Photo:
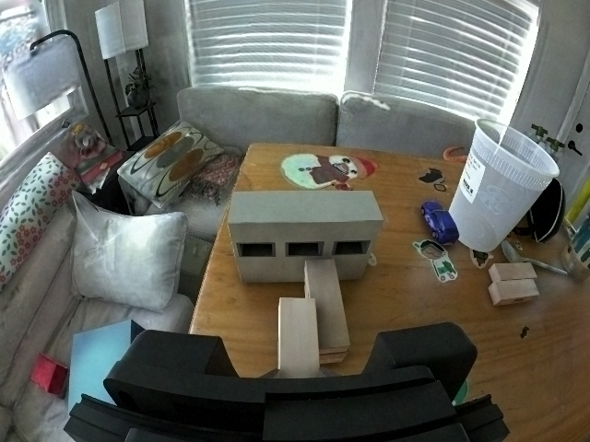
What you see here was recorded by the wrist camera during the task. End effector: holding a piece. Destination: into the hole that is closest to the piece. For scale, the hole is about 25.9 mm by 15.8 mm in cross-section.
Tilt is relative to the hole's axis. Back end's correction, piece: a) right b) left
a

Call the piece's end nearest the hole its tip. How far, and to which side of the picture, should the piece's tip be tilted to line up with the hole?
2° to the left

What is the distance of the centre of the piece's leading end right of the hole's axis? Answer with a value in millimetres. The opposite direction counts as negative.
-8.7

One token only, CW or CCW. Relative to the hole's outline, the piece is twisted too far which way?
CW

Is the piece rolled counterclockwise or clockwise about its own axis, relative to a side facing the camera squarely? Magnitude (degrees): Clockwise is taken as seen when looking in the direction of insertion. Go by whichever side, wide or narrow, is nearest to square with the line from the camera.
Clockwise, 7°

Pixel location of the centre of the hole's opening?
[304, 249]

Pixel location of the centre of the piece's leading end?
[296, 302]

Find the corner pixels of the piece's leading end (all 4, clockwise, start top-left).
[279, 296], [315, 297], [312, 307], [278, 306]

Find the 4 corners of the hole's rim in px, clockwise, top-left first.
[288, 243], [321, 242], [319, 254], [288, 255]

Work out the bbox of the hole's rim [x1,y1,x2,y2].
[288, 242, 321, 255]

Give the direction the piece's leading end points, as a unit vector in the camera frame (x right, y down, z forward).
[-0.02, -0.71, 0.71]

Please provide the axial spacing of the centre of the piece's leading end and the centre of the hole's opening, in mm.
47.7 mm

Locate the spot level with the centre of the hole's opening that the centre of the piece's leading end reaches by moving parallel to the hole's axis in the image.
[293, 249]

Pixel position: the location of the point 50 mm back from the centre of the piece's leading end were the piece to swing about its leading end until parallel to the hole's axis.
[300, 371]
